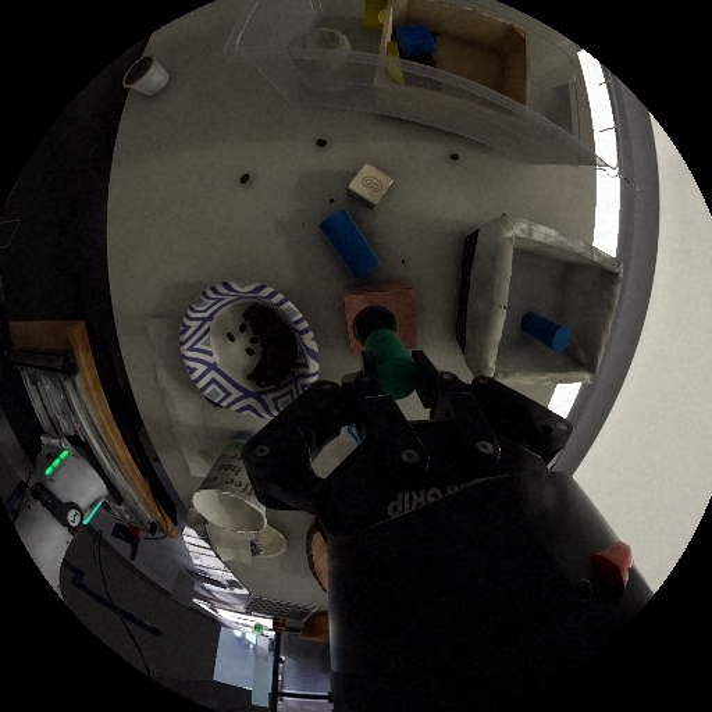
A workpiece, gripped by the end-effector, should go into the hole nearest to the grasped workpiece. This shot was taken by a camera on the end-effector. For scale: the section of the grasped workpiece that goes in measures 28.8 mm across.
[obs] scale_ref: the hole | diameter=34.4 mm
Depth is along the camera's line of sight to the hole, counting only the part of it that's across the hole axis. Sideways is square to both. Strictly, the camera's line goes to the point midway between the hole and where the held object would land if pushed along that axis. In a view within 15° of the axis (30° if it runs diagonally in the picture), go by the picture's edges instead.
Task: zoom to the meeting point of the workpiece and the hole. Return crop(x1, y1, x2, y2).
crop(310, 270, 450, 410)
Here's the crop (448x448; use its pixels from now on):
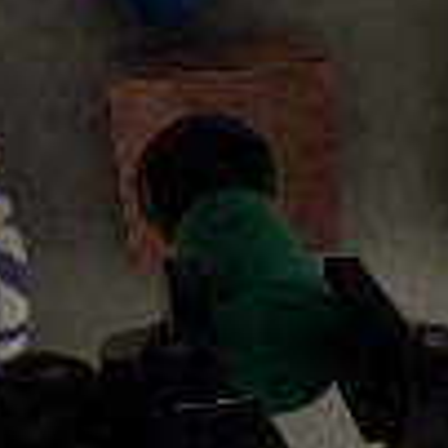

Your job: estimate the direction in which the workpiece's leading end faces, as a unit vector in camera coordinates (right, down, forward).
[-0.05, -0.38, 0.92]

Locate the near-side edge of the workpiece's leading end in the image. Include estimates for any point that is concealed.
[211, 191]

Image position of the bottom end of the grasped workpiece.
[230, 242]

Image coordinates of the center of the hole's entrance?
[205, 183]

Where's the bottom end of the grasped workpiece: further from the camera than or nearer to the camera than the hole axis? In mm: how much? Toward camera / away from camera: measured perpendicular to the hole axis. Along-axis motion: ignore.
further, 6 mm

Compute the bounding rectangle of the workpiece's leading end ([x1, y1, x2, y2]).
[173, 186, 287, 294]

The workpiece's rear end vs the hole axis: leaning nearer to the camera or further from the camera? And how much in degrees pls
nearer, 2 degrees

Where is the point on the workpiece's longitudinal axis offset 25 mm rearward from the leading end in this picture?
[246, 280]

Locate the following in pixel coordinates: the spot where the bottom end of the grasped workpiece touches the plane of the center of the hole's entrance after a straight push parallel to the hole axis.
[214, 199]
